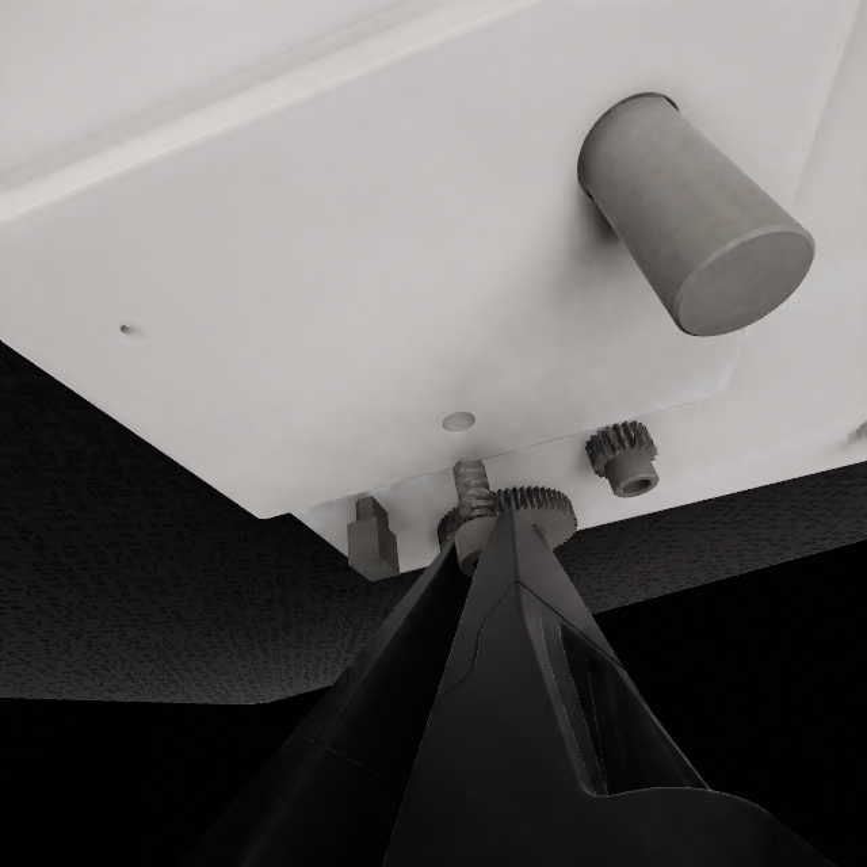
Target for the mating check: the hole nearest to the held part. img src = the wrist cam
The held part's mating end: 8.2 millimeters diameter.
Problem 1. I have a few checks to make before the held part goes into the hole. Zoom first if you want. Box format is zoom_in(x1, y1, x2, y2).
zoom_in(310, 330, 570, 590)
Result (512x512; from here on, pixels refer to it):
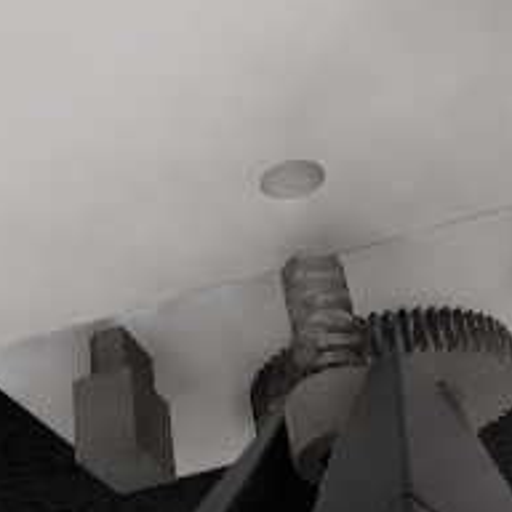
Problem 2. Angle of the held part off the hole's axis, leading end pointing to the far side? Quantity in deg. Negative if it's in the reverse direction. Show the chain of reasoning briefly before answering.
If it were straight, the held part would be seen about 59° from end-on
It's seen about 48° from end-on
Its tail end leans 59 - 48 = 11° to the near side, so its leading end points to the far side
Answer: 11
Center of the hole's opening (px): (292, 181)
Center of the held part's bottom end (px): (311, 270)
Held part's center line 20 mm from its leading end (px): (338, 397)
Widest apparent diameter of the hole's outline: 64 px
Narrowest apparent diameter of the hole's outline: 38 px
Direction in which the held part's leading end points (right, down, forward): [-0.10, -0.67, 0.73]
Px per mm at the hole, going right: 7.1
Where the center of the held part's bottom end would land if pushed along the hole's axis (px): (292, 181)
